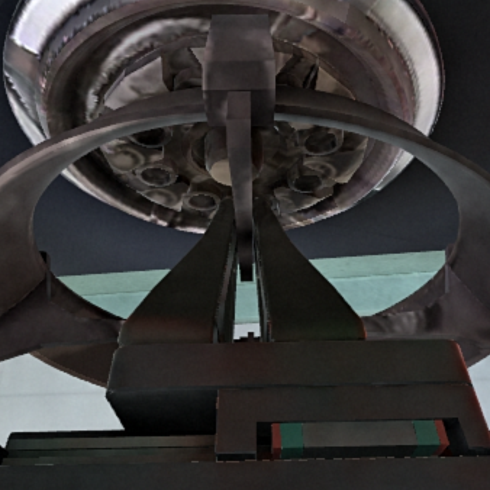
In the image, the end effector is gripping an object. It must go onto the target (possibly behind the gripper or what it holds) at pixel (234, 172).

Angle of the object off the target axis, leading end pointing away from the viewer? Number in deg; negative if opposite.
8.0

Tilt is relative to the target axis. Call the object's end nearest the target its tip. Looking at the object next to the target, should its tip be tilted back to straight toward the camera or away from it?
Its tip should be tilted back toward the camera.

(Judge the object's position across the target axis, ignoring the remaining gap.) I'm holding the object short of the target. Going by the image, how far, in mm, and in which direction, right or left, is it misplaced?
7.7 mm, right

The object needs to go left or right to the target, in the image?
Left

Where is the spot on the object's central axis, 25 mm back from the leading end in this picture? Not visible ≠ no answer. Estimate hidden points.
(248, 290)

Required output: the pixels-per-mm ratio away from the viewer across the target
1.1

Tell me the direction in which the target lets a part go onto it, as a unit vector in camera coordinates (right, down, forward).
[-0.01, -0.89, 0.45]

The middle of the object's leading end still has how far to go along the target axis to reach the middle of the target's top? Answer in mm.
44.6 mm

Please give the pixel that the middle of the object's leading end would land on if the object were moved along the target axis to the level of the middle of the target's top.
(248, 175)
